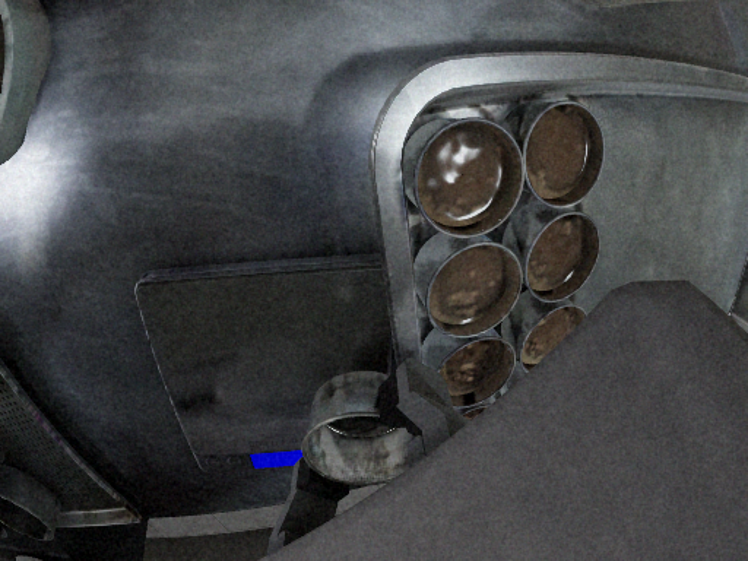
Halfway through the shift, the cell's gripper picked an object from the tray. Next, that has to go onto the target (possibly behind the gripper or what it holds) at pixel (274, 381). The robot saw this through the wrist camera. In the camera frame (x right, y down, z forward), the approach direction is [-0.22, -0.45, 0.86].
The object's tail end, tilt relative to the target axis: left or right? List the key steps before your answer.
Leading end at [363, 405]
20 mm back along its center line: [363, 446]
If it were straight, that would be at [374, 445]
The difference has a component of 10.9 px left
At about 2.84 px/mm, that's 10.9 / 2.84 = 3.8 mm
Its tail end leans asin(3.8 / 20) = 11° that way, so its leading end points right
So: left

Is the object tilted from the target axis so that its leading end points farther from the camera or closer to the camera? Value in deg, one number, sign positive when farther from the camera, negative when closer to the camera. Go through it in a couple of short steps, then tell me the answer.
If it were straight, the object would be seen about 47° from end-on
It's seen about 46° from end-on
Its tail end leans 47 - 46 = 1° closer to the camera, so its leading end points farther from the camera
So: 1

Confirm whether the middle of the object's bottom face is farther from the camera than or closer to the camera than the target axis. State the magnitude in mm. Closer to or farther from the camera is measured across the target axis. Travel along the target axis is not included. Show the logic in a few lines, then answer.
Leading end at [363, 405], target at [274, 381]
Gap along the axis ≈ 22.5 mm
Pushed straight on, it lands at [352, 369]
Its miss has a component of 1.1 px closer to the camera
Scale that way ≈ 1.74 px/mm
Offset = 1.1 / 1.74 = 0.6 mm
So: 0.6 mm closer

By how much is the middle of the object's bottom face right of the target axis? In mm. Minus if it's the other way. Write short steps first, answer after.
Leading end at [363, 405], target at [274, 381]
Gap along the axis ≈ 22.5 mm
Pushed straight on, it lands at [352, 369]
Its miss has a component of 79.0 px right
Scale that way ≈ 2.32 px/mm
Offset = 79.0 / 2.32 = 34.1 mm
So: 34.1

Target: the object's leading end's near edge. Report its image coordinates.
[361, 368]

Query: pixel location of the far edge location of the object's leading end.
[364, 437]

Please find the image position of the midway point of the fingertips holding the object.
[361, 421]

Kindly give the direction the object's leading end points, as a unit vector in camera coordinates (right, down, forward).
[-0.03, -0.46, 0.89]
